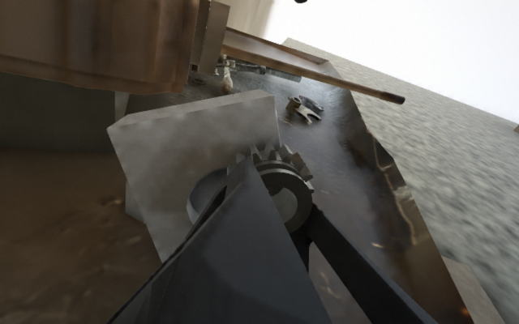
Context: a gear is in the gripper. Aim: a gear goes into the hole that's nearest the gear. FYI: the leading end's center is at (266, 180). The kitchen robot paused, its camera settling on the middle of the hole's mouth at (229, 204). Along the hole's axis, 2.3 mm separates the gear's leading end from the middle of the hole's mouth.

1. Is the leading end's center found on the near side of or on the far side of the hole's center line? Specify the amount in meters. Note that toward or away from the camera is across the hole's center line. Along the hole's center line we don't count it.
0.0069 m to the near side

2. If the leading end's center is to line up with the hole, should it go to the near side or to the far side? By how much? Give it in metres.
0.0069 m to the far side

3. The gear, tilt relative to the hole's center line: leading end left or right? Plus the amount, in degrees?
5° right
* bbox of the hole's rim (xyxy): [187, 167, 269, 238]
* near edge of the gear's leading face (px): (255, 143)
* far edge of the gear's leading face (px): (276, 213)
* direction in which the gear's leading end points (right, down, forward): [-0.12, -0.39, 0.91]
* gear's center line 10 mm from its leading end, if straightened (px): (271, 190)
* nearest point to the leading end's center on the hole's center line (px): (229, 207)
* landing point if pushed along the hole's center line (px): (265, 178)
